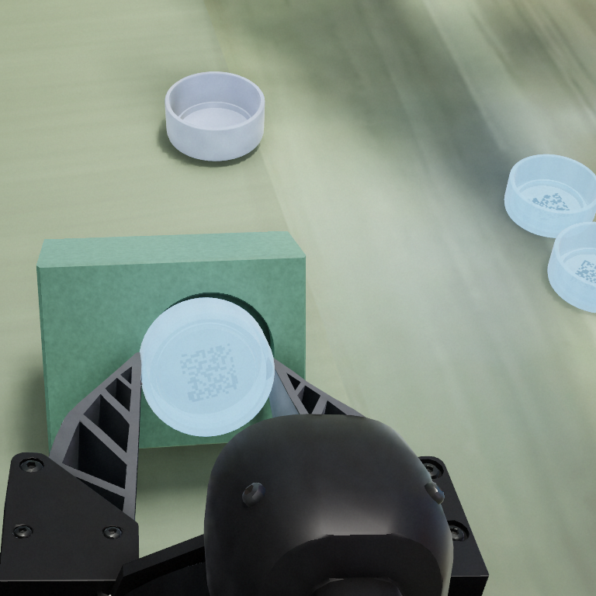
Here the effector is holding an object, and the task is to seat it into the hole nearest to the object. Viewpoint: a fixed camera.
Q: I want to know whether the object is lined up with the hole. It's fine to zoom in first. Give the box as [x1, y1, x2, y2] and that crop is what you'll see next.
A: [50, 200, 310, 460]
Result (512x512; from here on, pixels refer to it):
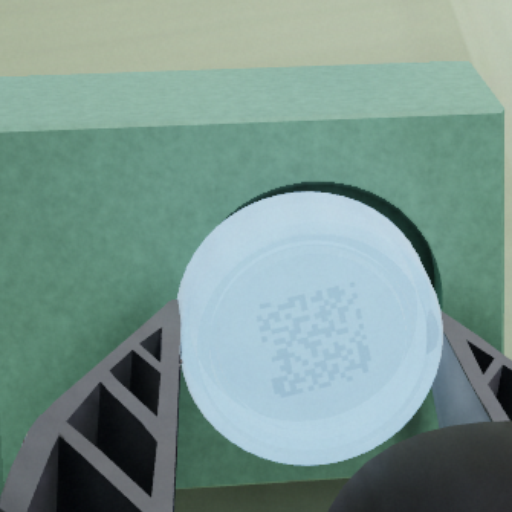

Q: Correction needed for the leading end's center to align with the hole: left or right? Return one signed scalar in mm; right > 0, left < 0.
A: 1.7

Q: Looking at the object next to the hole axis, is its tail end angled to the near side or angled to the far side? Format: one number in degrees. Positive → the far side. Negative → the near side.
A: 1
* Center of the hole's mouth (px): (315, 305)
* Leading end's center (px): (304, 313)
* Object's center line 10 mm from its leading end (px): (312, 340)
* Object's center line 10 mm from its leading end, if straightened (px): (310, 339)
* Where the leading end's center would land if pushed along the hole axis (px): (302, 304)
